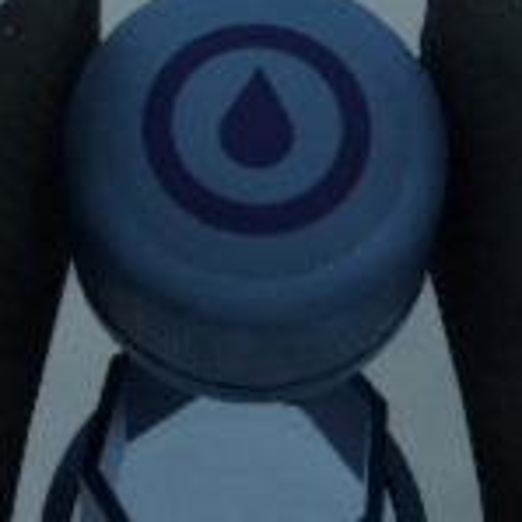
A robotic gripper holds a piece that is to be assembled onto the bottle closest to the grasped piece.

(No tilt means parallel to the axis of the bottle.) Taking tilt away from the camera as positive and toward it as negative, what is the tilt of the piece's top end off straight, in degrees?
-16°

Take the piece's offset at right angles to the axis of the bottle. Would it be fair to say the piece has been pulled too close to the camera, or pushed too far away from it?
pushed
